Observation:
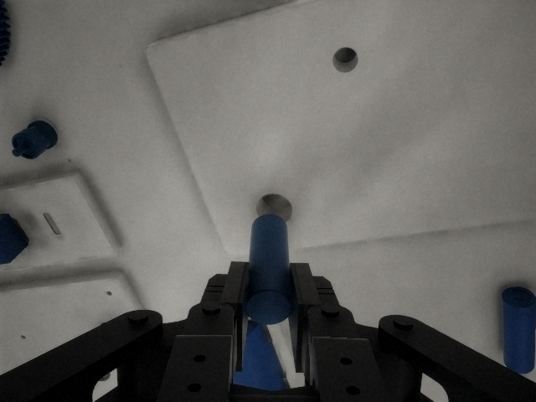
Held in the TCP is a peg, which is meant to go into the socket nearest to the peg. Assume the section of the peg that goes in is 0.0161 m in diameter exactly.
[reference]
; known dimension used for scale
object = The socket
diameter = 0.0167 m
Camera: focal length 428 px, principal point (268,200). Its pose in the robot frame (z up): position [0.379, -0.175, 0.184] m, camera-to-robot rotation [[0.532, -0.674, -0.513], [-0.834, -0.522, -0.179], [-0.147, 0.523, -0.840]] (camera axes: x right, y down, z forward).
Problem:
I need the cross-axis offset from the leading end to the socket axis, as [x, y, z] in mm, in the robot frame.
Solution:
[2.2, 0.9, 0.0]
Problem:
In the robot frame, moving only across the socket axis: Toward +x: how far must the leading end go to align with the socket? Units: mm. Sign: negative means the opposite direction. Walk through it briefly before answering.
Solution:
Move to the right ≈ -0.1 mm, along [0.36, -0.93, 0.00]
Move further from the camera ≈ -2.3 mm, along [-0.93, -0.36, 0.00]
x: -0.1 × 0.36 + -2.3 × -0.93 = 2.1 mm
Answer: 2.1
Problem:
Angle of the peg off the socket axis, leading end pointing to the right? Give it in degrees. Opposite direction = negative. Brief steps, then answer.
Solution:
Leading end at (269,229)
30 mm back along its center line: (269,271)
If it were straight, that would be at (258,274)
The difference has a component of 10.0 px to the right
At about 2.63 px/mm, that's 10.0 / 2.63 = 3.8 mm
Its tail end leans asin(3.8 / 30) = 7° that way, so its leading end points to the left
Answer: -7
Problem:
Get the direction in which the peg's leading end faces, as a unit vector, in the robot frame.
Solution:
[-0.13, 0.08, -0.99]
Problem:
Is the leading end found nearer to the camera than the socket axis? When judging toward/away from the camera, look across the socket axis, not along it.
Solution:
no
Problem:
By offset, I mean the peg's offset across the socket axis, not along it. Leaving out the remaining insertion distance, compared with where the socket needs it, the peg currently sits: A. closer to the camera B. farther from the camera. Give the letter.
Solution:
B
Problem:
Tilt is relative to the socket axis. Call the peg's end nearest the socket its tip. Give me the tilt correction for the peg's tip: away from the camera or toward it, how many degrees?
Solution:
Toward the camera, 5°
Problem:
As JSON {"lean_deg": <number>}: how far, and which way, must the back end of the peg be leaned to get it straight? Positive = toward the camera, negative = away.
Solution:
{"lean_deg": -5}
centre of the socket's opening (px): (274,209)
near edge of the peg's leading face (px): (273,213)
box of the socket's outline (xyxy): [256, 194, 292, 224]
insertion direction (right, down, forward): [0.15, -0.52, 0.84]
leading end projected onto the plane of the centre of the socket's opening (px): (273,213)
